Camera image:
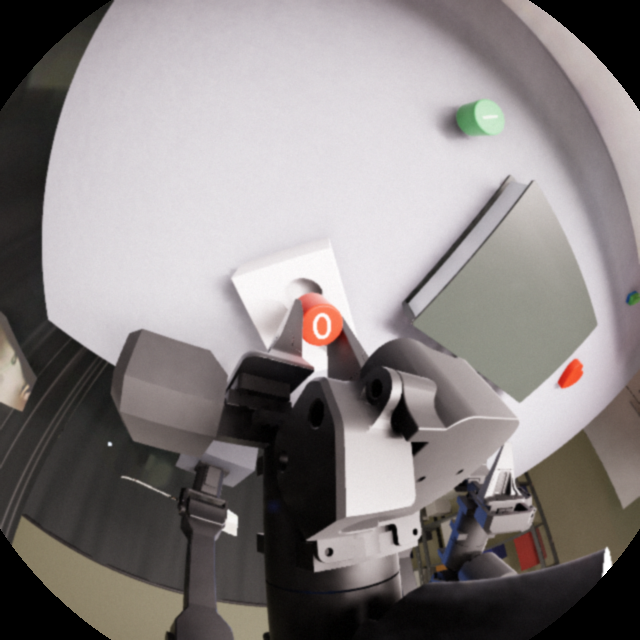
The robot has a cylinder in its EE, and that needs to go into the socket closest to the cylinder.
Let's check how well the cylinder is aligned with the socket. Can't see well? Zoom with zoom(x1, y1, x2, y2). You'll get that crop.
zoom(240, 270, 340, 370)
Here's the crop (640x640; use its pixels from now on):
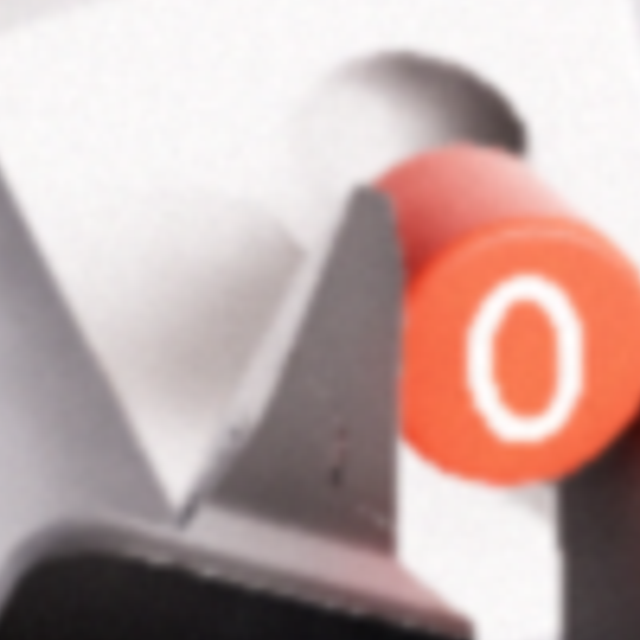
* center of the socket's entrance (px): (400,174)
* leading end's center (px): (449,265)
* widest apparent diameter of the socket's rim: 270 px
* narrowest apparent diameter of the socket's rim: 236 px
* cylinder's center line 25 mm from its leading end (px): (515,347)
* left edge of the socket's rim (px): (266,163)
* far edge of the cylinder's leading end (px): (447,381)
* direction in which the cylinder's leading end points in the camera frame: [-0.29, -0.36, 0.89]
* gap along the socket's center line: 13.8 mm
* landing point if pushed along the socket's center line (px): (453,204)
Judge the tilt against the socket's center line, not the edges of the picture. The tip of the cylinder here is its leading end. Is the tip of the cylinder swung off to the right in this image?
No.
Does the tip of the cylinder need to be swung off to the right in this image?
Yes.
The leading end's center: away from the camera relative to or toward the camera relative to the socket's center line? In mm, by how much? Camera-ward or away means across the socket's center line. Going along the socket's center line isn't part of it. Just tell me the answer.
away, 3.5 mm
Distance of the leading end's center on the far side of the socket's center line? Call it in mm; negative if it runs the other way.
+3.5
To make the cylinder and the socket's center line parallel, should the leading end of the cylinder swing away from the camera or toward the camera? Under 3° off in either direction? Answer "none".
toward
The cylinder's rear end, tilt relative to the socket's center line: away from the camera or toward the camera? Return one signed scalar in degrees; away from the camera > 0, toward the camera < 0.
-13
